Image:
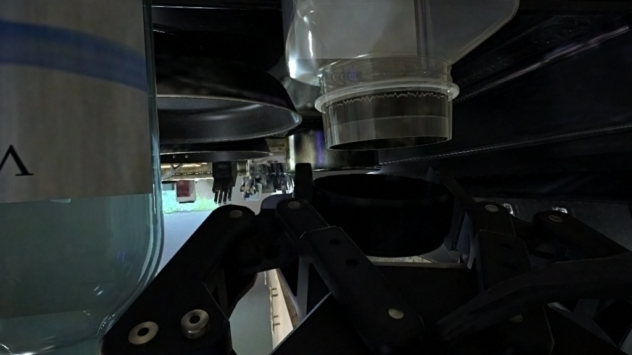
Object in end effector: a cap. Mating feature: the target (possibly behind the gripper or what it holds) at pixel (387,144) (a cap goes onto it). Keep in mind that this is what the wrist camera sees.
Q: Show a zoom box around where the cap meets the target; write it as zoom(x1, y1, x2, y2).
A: zoom(240, 105, 490, 355)
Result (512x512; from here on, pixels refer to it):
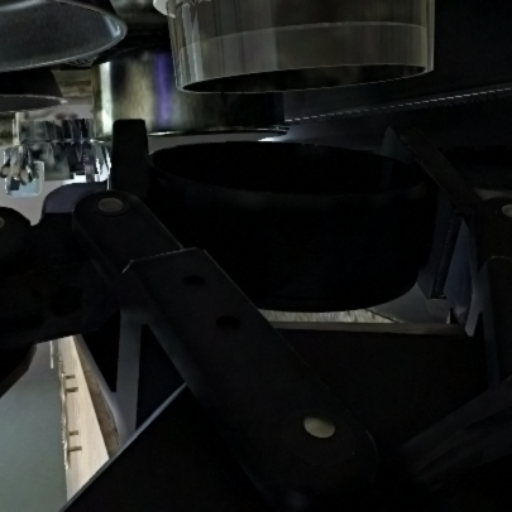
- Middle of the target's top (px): x=301, y=80
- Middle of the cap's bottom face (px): x=281, y=163
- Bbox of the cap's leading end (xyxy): [144, 140, 427, 197]
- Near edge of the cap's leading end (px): x=277, y=195
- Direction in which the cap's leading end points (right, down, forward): [0.03, -0.98, -0.18]
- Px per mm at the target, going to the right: 5.2
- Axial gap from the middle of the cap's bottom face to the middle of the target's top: 16.0 mm
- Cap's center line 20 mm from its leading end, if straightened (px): x=288, y=264
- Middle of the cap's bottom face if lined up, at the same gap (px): x=306, y=162
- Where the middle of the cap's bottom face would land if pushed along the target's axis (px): x=276, y=83
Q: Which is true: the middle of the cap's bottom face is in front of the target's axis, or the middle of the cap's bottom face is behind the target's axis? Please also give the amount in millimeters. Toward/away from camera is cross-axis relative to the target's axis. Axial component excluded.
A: Hard to tell from this view: somewhere between 3.0 mm in front and 10.0 mm behind. I'd look again from closer, or from another side.
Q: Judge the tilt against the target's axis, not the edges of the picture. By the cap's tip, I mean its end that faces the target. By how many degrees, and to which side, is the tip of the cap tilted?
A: 7° to the right
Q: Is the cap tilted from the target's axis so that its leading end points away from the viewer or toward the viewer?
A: Toward
